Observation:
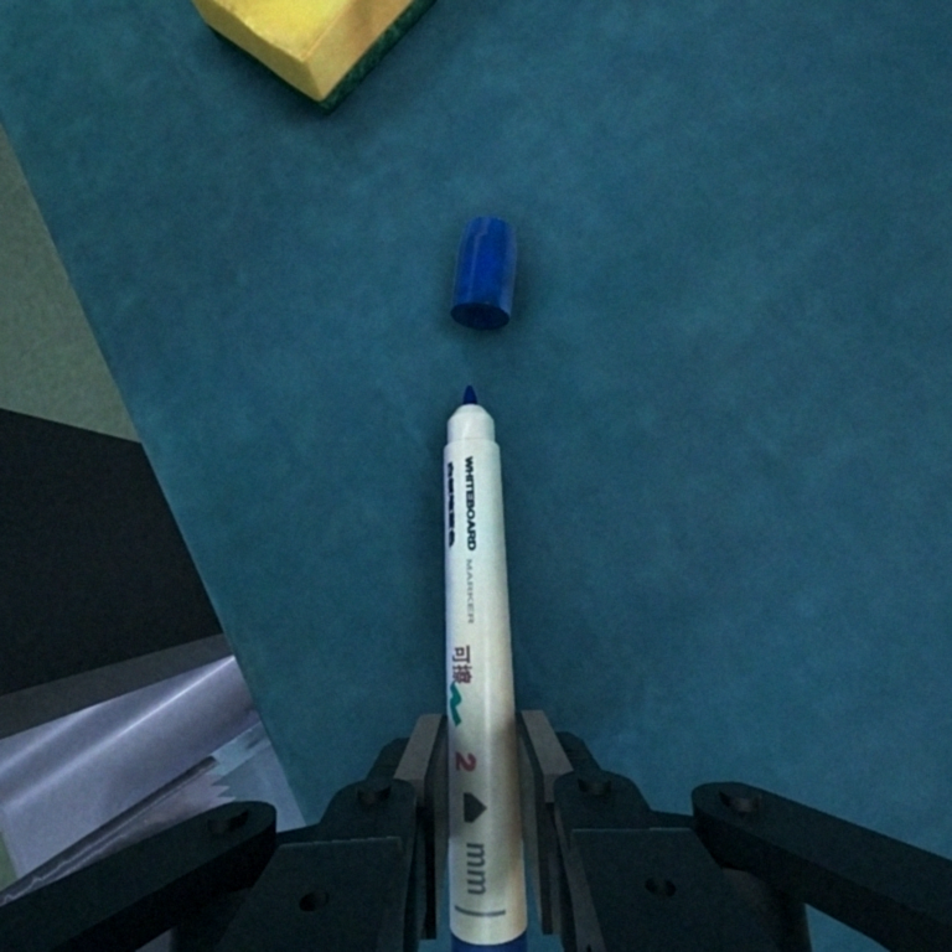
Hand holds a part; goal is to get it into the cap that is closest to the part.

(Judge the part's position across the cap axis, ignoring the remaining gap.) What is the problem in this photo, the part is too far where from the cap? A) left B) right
A
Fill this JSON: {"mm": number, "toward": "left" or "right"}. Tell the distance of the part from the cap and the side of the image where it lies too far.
{"mm": 1, "toward": "left"}
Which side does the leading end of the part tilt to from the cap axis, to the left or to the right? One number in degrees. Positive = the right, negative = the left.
-7
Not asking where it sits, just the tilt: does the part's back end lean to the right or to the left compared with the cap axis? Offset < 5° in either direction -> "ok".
Right
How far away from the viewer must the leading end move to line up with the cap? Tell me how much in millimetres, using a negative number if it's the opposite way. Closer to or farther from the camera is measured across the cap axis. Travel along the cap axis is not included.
+8
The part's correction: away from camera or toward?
Away from the camera.
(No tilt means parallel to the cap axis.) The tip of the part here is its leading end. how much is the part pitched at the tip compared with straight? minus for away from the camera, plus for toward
-15°
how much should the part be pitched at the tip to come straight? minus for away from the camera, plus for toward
+15°
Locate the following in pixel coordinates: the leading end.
[469, 387]
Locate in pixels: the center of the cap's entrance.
[480, 317]
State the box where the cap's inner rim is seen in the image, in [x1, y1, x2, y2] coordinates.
[458, 307, 501, 327]
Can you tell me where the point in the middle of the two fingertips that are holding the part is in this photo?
[483, 771]
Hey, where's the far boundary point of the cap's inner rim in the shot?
[478, 326]
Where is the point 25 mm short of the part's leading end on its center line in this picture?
[472, 465]
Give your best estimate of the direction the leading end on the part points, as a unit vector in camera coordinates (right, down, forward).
[-0.04, -0.93, 0.36]
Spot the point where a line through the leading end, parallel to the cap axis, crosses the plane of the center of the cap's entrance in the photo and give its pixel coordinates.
[478, 305]
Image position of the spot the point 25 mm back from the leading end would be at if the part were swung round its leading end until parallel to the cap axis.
[459, 470]
